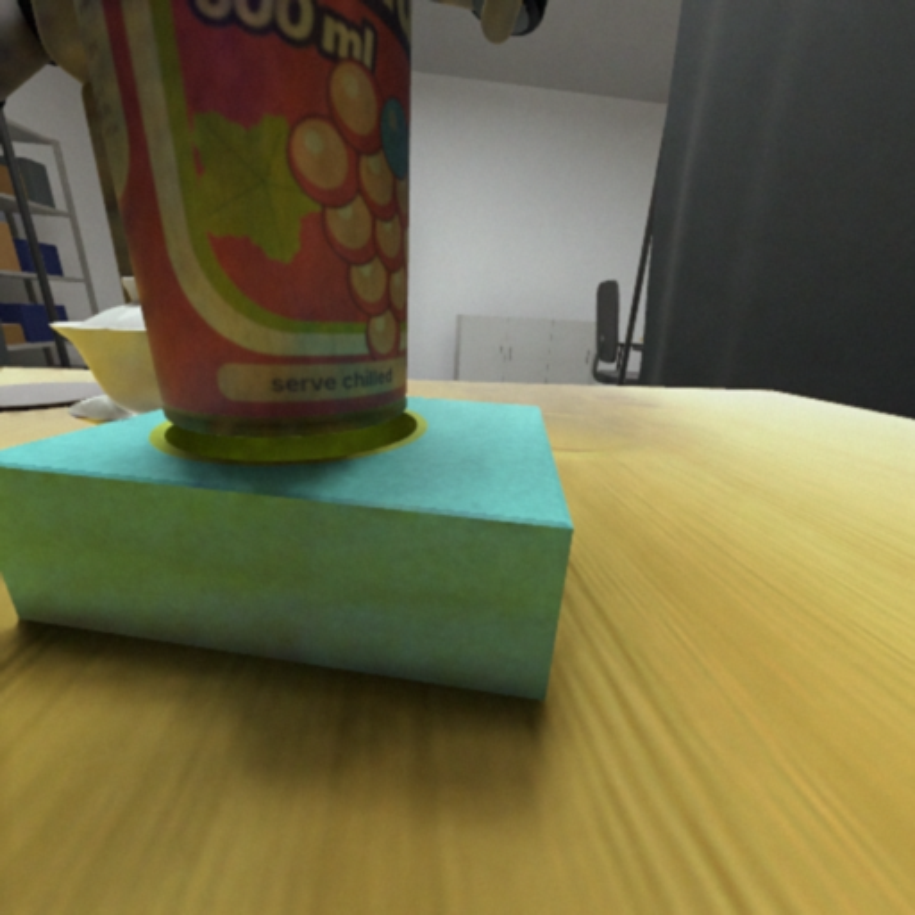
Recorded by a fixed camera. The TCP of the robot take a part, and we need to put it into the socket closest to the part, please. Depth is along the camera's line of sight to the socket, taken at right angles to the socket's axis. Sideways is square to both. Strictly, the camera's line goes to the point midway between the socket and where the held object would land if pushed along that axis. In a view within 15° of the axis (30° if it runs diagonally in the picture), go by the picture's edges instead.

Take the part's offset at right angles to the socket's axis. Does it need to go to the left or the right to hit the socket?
right

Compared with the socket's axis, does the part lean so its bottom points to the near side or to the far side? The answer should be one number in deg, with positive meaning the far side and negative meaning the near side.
1
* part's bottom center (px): (297, 405)
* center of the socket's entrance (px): (303, 422)
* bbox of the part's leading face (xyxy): [164, 385, 406, 438]
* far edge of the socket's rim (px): (301, 399)
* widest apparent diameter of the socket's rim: 253 px
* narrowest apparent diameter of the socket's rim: 60 px
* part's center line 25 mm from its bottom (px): (289, 317)
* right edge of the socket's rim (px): (413, 417)
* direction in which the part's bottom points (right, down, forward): [-0.05, 0.94, 0.35]
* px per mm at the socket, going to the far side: 0.8
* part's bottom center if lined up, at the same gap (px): (302, 405)
